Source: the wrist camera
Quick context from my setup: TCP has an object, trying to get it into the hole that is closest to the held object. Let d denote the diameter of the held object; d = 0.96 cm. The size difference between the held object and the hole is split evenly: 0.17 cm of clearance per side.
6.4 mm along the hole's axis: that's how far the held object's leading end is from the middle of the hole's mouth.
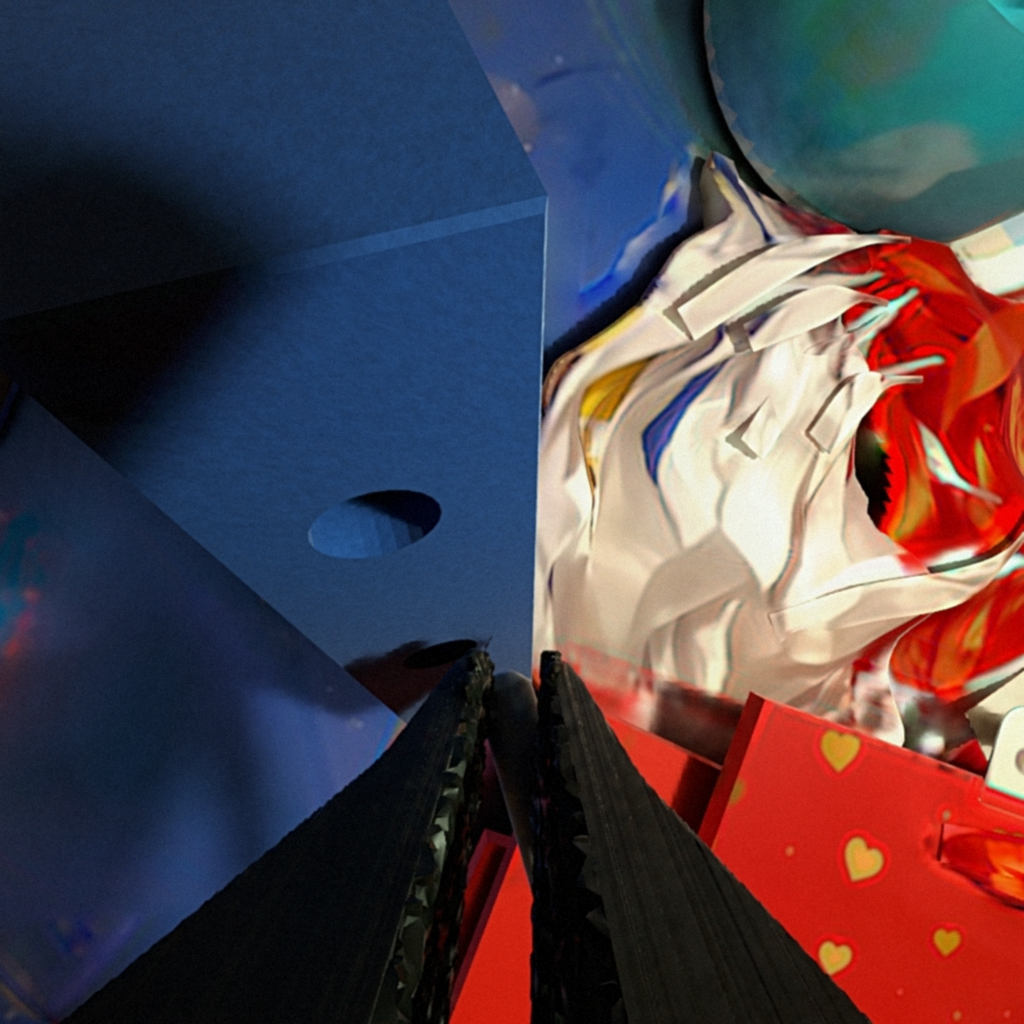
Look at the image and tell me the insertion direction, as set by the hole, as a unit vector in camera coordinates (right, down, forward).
[-0.30, -0.85, 0.44]

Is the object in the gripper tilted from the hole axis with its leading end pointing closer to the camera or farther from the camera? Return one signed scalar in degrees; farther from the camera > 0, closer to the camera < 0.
-17

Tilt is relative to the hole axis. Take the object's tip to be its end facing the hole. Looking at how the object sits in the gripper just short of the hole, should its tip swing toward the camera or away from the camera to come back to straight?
Its tip should swing 17° away from the camera.

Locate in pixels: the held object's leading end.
(499, 674)

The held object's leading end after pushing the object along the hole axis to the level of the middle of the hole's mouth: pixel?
(488, 638)

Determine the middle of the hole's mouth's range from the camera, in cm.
11.1 cm

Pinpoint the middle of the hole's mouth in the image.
(440, 654)

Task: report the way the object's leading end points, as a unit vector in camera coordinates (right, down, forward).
[-0.29, -0.94, 0.15]

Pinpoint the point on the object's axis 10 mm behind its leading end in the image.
(516, 734)

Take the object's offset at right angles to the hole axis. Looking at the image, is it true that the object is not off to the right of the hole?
No

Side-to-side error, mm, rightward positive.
8.6 mm

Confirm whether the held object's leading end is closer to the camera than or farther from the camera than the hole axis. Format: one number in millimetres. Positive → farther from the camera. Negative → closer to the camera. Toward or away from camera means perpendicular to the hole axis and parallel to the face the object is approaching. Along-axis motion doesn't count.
-0.7
